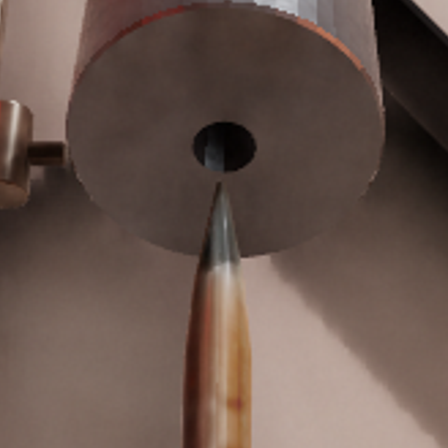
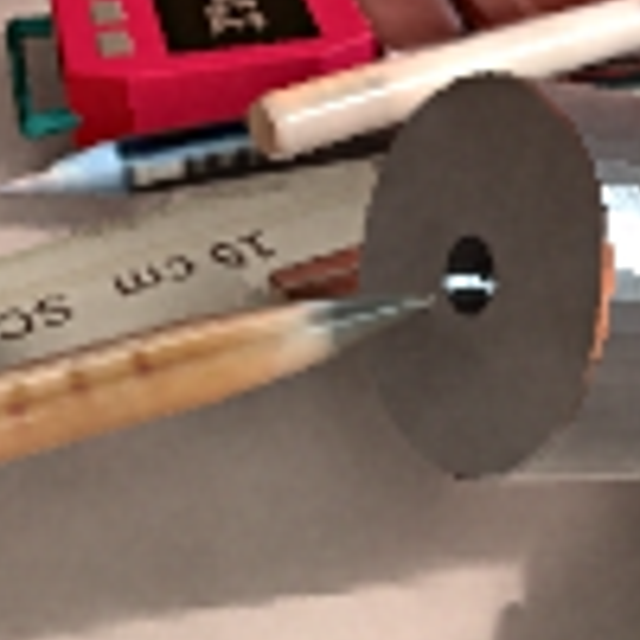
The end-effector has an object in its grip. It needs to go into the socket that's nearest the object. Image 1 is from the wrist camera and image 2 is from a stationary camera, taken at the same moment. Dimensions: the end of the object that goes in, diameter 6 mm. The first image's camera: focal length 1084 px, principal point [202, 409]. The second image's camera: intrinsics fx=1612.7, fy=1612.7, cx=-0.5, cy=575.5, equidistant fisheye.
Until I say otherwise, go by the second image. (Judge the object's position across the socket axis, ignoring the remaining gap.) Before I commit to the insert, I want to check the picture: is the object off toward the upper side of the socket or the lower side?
It's off toward the lower side in the picture.

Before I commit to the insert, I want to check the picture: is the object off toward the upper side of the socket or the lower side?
It's off toward the lower side in the picture.

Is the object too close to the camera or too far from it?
Too far

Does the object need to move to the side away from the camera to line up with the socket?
No

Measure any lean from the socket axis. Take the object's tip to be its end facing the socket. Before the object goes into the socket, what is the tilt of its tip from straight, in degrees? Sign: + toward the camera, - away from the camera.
+10.3°

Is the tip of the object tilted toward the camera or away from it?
toward

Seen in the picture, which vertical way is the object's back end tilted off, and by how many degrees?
Down, 15.6°

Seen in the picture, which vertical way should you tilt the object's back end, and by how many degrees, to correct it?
Up, 15.6°

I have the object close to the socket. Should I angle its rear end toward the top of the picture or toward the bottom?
Top
